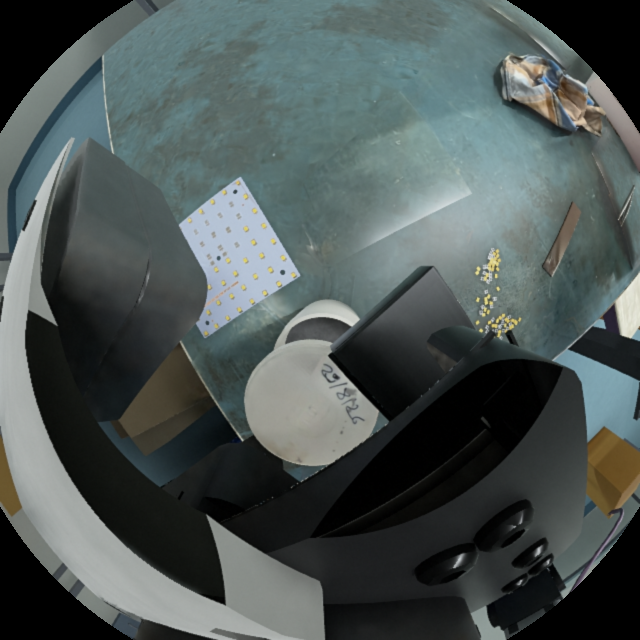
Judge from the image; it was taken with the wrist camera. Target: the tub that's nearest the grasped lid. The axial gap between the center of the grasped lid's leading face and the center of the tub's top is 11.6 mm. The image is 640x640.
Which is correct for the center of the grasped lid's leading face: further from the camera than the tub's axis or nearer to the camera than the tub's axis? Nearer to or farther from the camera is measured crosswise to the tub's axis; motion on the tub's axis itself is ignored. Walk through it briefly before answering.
Leading end at [312, 400], tub at [322, 364]
Gap along the axis ≈ 11.6 mm
Pushed straight on, it lands at [314, 390]
Its miss has a component of 27.5 px further from the camera
Scale that way ≈ 1.73 px/mm
Offset = 27.5 / 1.73 = 15.9 mm
=> Further
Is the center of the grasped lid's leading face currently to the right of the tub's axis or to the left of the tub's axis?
Left
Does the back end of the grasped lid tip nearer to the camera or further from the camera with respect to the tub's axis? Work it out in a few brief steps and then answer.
If it were straight, the grasped lid would be seen about 29° from end-on
It's seen about 25° from end-on
Its back end leans 29 - 25 = 4° nearer to the camera, so its leading end points further from the camera
=> Nearer
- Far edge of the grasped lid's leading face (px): [302, 449]
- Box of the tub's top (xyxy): [272, 313, 374, 408]
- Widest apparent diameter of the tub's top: 101 px
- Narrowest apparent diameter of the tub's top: 95 px
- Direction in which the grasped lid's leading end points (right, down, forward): [0.03, -0.12, 0.99]
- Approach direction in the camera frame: [0.07, -0.17, 0.98]
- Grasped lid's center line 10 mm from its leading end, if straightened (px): [309, 410]
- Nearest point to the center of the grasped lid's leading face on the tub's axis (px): [321, 372]
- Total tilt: 4°
